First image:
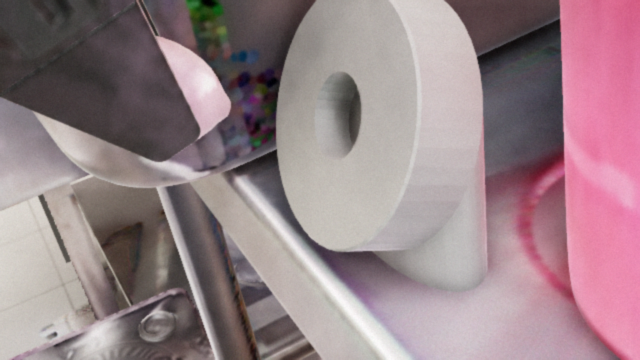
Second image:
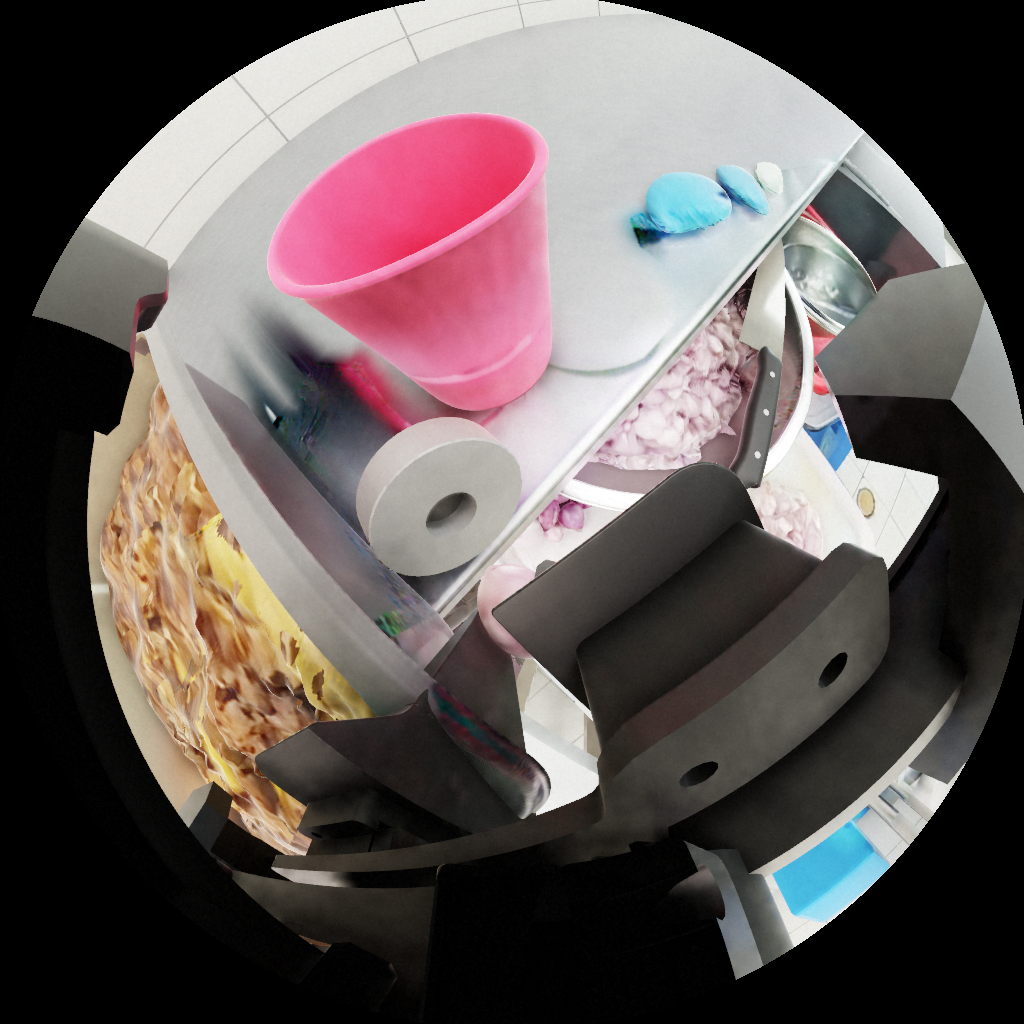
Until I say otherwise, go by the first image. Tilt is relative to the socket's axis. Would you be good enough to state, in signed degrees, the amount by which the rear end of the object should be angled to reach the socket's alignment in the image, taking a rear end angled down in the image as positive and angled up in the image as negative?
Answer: +7°

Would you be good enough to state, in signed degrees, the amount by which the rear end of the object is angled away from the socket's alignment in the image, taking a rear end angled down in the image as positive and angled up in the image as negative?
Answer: -7°

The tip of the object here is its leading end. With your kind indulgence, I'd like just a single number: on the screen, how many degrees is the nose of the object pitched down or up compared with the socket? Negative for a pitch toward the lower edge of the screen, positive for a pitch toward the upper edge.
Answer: -7°

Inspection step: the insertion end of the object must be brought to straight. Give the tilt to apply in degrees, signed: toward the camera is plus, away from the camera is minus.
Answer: 3°
